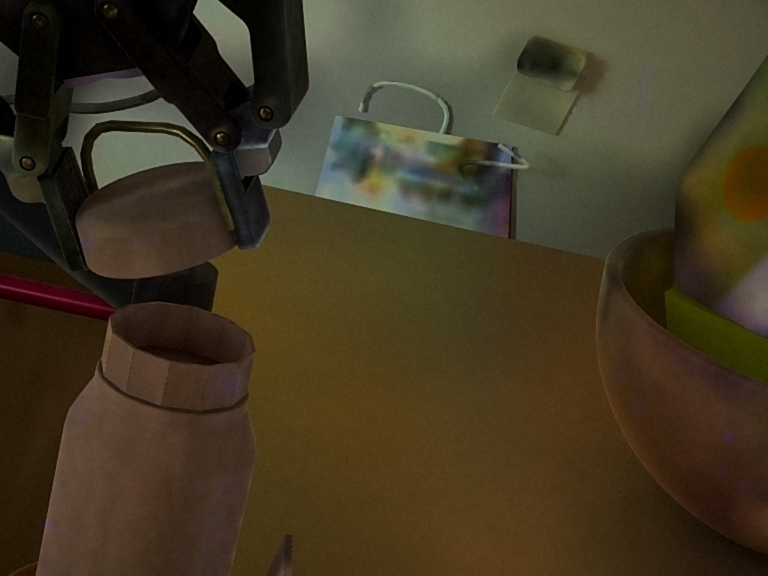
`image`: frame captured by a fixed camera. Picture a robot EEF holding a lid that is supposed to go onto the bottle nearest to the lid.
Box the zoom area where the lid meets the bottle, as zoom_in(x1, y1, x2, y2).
zoom_in(0, 90, 350, 440)
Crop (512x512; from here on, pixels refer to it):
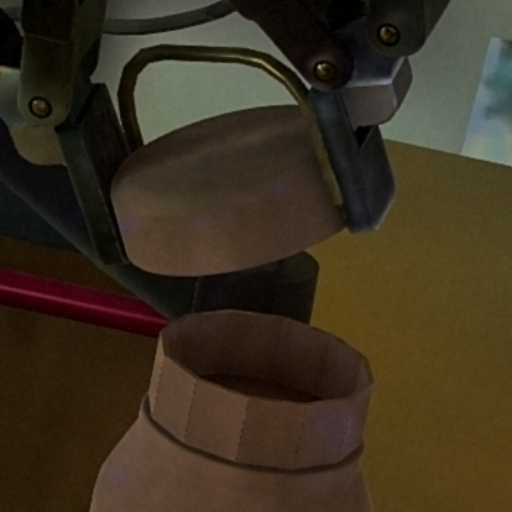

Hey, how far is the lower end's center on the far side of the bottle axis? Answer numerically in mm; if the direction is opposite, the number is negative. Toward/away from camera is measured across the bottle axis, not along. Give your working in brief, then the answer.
Lower end at [248, 223], bottle at [267, 356]
Gap along the axis ≈ 34.2 mm
Pushed straight on, it lands at [222, 352]
Its miss has a component of 5.5 px towards the camera
Scale that way ≈ 1.65 px/mm
Offset = 5.5 / 1.65 = 3.3 mm
=> -3.3

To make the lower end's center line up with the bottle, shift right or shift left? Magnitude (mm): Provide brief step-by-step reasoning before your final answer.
Lower end at [248, 223], bottle at [267, 356]
Gap along the axis ≈ 34.2 mm
Pushed straight on, it lands at [222, 352]
Its miss has a component of 44.2 px left
Scale that way ≈ 4.14 px/mm
Offset = 44.2 / 4.14 = 10.7 mm
=> 10.7 mm right

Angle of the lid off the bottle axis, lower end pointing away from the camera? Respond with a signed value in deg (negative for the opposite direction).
1

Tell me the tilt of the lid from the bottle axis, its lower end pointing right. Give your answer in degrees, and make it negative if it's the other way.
25

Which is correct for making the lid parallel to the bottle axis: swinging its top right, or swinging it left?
right
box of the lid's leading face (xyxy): [127, 173, 369, 277]
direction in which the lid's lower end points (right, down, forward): [0.21, 0.90, 0.38]
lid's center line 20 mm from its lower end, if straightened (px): [264, 146]
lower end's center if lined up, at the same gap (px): [293, 227]
